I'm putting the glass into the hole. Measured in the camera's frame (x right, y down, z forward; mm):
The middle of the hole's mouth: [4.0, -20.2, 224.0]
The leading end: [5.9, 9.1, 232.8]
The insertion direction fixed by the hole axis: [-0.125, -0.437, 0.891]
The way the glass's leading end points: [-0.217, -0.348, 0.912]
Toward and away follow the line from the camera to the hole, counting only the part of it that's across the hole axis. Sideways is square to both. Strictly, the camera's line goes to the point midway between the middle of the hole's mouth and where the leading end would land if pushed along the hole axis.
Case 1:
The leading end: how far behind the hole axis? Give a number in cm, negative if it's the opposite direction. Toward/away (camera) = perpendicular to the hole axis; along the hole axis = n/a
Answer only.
2.91

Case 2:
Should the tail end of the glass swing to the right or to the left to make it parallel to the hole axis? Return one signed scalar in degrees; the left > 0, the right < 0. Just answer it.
7

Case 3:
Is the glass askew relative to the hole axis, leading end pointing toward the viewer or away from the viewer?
Away
